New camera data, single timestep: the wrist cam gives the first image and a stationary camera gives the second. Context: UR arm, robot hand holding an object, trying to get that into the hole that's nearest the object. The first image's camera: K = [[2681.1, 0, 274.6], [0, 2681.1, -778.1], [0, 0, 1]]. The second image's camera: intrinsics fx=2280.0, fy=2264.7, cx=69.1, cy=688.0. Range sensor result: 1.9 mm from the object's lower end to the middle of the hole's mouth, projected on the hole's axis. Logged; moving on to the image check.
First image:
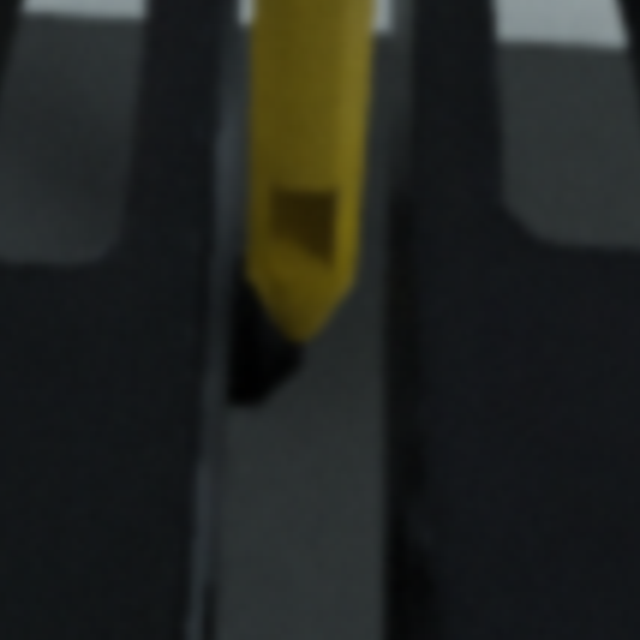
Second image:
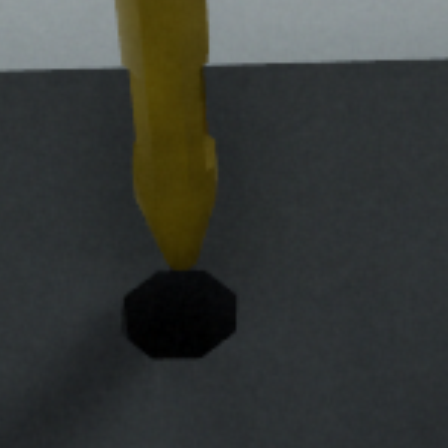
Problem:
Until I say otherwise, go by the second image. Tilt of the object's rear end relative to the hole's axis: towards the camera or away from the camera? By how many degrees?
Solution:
Towards, 1°

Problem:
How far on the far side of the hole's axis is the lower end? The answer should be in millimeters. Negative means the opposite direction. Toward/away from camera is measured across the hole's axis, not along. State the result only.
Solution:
4.6
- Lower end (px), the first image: (298, 323)
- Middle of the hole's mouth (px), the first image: (230, 329)
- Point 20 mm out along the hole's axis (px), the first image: (236, 188)
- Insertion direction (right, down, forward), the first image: [-0.03, 0.73, 0.68]
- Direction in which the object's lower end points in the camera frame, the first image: [-0.01, 0.73, 0.69]
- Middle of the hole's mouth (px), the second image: (179, 314)
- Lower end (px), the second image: (182, 260)
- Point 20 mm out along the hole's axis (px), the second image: (163, 158)
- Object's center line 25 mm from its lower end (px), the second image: (166, 59)
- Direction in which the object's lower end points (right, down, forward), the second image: [0.10, 0.50, 0.86]
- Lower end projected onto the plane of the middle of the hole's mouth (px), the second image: (183, 274)
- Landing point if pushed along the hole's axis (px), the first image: (297, 336)
